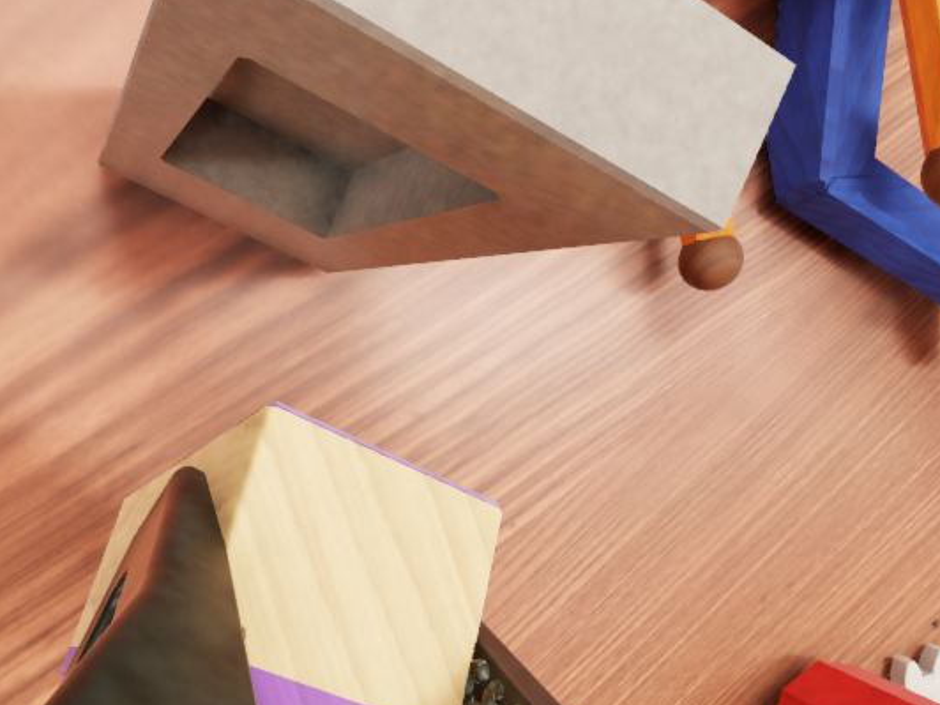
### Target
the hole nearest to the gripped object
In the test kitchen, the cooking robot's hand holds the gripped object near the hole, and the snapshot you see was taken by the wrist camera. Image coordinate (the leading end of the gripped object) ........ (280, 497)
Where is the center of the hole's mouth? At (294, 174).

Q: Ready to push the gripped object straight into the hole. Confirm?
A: Not yet. Swing the gripped object's back end 4° left and 23° away from the camera, pivoting on its leading end. Shift the gripped object 16 mm left and 1 mm away from the camera. Then push it straight in.
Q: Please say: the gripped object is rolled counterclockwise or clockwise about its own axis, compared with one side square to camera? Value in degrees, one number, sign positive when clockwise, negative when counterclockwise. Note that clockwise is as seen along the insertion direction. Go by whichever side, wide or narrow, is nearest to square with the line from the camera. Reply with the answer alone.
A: 20
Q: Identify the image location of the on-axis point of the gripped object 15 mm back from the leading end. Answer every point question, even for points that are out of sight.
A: (249, 598)
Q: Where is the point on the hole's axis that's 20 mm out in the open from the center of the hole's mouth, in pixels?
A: (241, 305)
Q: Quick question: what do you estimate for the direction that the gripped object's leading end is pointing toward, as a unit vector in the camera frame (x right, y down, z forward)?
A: [0.28, -0.90, 0.34]
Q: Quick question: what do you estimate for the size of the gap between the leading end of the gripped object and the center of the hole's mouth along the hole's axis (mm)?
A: 43 mm
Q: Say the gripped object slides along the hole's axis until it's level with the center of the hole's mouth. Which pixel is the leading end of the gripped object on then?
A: (397, 215)
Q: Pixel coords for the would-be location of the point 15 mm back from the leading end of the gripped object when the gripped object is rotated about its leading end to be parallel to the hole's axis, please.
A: (240, 593)
